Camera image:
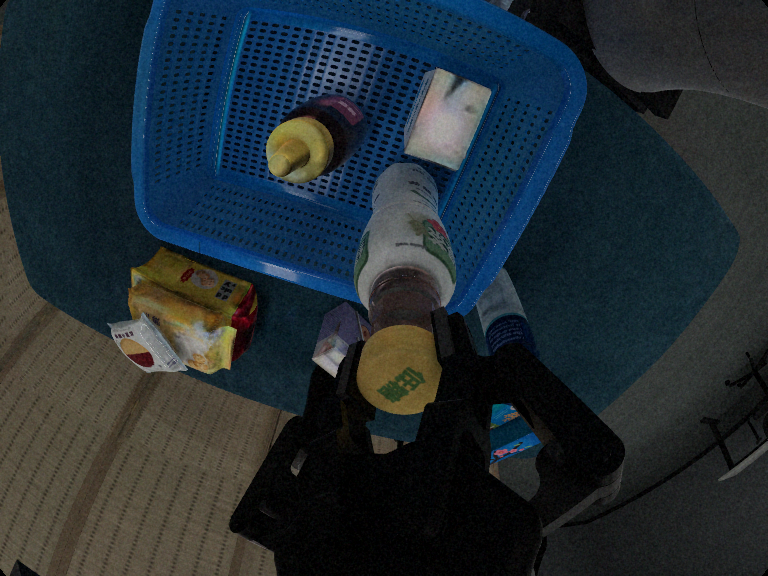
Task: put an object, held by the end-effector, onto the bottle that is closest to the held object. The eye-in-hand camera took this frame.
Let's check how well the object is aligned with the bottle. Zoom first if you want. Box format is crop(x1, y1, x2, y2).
crop(330, 270, 490, 430)
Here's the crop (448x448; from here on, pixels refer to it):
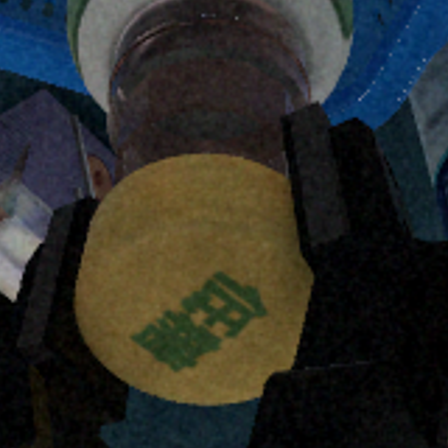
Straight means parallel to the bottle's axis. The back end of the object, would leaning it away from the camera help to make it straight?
Yes
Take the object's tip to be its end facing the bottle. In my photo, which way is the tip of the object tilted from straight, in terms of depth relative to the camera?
Away from the camera
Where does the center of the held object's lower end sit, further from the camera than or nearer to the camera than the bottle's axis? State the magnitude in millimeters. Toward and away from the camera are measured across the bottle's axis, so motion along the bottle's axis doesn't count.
Further, 1 mm
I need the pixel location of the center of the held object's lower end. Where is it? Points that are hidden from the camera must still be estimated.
(208, 255)
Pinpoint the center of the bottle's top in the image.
(208, 176)
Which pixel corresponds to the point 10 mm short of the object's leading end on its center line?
(205, 293)
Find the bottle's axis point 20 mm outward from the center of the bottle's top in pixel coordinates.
(206, 260)
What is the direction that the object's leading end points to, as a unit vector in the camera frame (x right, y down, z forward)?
[0.10, -0.43, 0.90]
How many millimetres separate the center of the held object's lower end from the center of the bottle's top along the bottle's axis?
18 mm
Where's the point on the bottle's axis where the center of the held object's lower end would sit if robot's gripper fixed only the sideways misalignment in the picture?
(207, 252)
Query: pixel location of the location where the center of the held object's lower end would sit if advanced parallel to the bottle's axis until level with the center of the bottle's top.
(209, 178)
